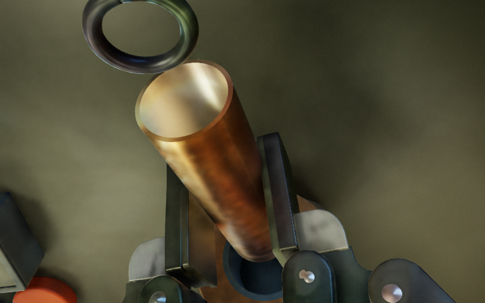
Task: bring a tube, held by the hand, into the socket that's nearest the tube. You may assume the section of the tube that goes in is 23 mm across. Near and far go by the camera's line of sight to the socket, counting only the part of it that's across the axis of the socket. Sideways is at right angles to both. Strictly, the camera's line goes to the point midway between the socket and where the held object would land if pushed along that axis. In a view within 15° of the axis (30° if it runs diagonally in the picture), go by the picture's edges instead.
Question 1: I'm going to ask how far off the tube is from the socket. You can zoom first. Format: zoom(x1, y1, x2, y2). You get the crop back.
zoom(120, 53, 370, 303)
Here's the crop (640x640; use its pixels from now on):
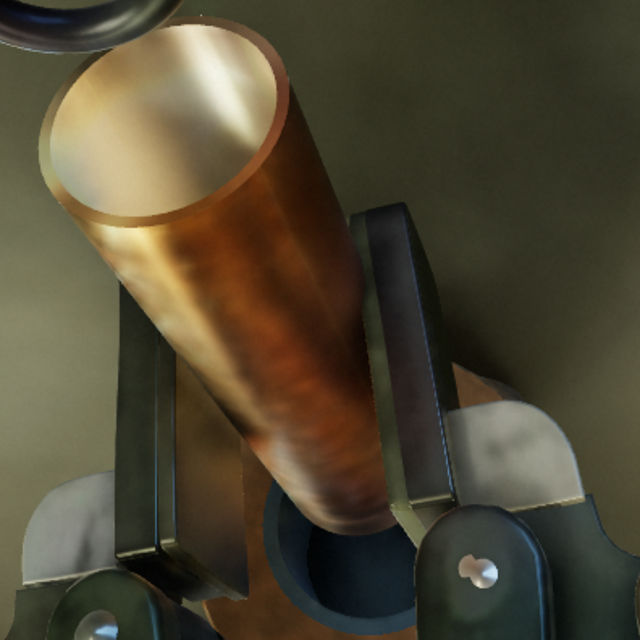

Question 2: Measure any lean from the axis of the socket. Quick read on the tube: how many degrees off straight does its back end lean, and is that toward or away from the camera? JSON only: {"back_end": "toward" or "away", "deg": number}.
{"back_end": "away", "deg": 4}

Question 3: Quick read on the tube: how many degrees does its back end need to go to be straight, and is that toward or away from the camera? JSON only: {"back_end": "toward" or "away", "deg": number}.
{"back_end": "toward", "deg": 4}

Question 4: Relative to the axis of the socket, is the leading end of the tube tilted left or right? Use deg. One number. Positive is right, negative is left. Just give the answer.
0

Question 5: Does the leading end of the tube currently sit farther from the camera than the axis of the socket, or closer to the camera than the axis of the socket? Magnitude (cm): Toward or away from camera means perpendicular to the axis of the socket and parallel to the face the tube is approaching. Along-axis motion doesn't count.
0.72 cm farther

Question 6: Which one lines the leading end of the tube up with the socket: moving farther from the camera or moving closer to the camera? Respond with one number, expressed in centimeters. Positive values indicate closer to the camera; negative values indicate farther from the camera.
0.72
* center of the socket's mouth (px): [369, 519]
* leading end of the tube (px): [359, 459]
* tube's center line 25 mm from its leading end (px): [319, 390]
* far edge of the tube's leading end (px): [323, 400]
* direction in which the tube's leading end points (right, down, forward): [0.24, 0.51, 0.82]
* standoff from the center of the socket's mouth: 0.47 cm
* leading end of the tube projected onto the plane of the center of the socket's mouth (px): [364, 468]
